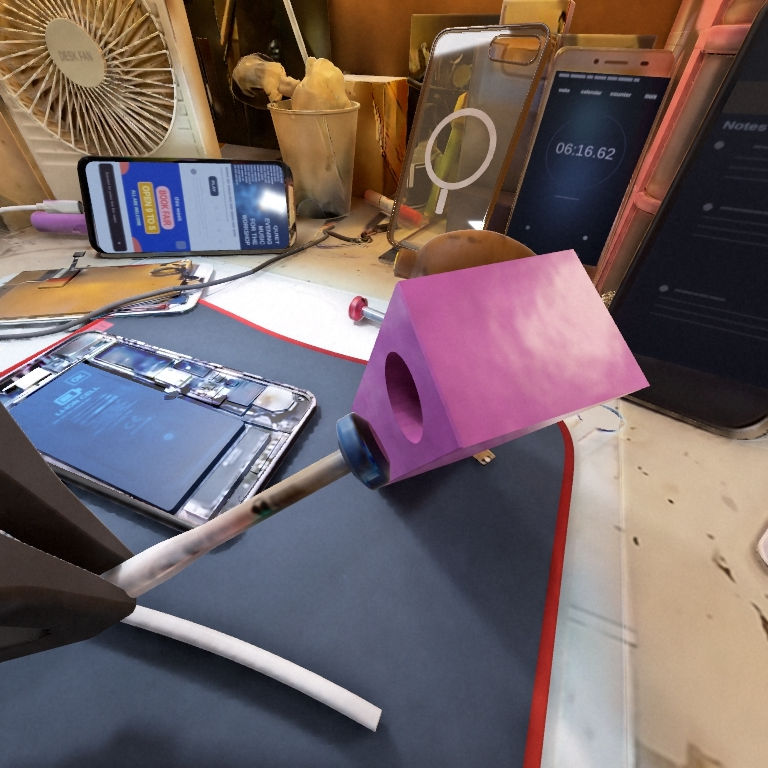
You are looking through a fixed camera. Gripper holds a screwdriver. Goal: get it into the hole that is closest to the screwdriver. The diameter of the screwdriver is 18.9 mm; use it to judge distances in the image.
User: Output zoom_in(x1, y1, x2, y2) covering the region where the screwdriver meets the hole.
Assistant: zoom_in(40, 220, 470, 650)
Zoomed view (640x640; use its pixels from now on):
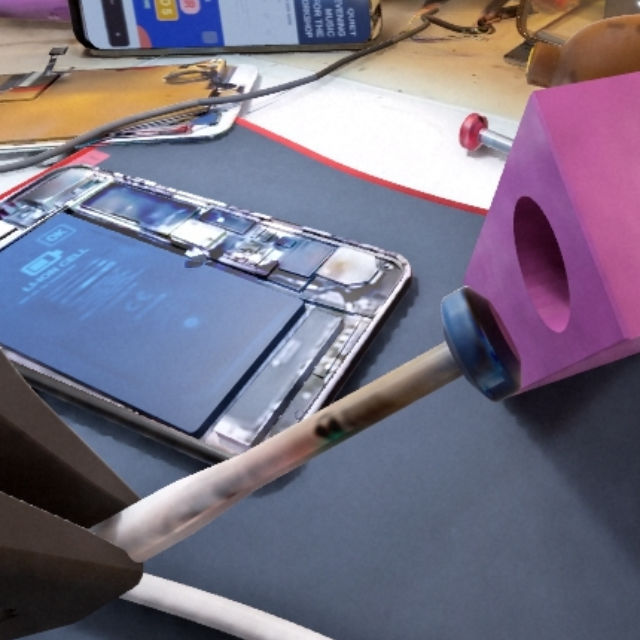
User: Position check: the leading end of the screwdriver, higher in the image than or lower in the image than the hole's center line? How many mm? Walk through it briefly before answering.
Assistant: Leading end at (504, 330), hole at (539, 264)
Gap along the axis ≈ 7.4 mm
Pushed straight in, it lands at (546, 317)
Its miss has a component of 53.3 px toward the bottom of the picture
Scale that way ≈ 6.17 px/mm
Offset = 53.3 / 6.17 = 8.6 mm
=> Lower, 8.6 mm
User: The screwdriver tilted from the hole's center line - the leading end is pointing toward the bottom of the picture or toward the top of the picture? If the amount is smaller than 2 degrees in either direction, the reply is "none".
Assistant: Up
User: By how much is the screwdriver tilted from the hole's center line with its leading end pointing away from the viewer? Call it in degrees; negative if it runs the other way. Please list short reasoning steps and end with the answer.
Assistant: If it were straight, the screwdriver would be seen about 77° from end-on
It's seen about 95° from end-on
Its tail end leans 95 - 77 = 18° away from the viewer, so its leading end points toward the viewer
=> -18
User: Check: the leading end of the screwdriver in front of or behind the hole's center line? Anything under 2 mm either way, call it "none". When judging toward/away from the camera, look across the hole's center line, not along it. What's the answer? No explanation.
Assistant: Behind
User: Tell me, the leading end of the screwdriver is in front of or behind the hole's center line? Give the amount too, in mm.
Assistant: Behind, 4.4 mm
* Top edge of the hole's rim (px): (519, 197)
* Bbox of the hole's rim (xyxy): [513, 196, 569, 332]
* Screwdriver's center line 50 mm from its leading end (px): (235, 476)
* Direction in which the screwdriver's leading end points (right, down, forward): [0.88, -0.48, -0.01]
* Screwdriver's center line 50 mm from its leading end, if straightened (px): (164, 435)
